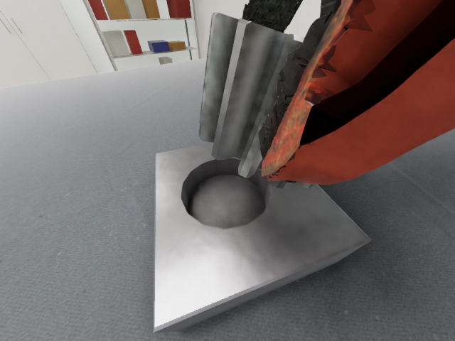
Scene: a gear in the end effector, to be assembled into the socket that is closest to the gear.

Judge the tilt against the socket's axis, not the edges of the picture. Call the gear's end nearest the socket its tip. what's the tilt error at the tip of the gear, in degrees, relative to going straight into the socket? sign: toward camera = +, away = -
+2°

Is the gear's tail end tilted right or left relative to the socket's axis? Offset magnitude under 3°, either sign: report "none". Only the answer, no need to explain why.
Right

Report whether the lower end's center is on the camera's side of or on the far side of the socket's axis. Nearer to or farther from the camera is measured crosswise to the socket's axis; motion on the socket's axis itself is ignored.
Camera's side

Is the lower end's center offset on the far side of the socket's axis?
No

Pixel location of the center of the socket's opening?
[225, 186]

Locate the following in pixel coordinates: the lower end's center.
[263, 139]

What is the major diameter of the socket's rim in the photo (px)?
89 px

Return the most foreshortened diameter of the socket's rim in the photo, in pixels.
70 px

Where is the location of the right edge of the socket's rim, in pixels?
[270, 188]

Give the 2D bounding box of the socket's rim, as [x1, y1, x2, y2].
[181, 158, 270, 228]

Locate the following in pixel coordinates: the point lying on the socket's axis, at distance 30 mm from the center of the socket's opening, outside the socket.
[223, 137]

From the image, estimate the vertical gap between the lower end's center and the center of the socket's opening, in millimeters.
35 mm

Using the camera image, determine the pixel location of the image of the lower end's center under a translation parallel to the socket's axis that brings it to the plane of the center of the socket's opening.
[253, 200]
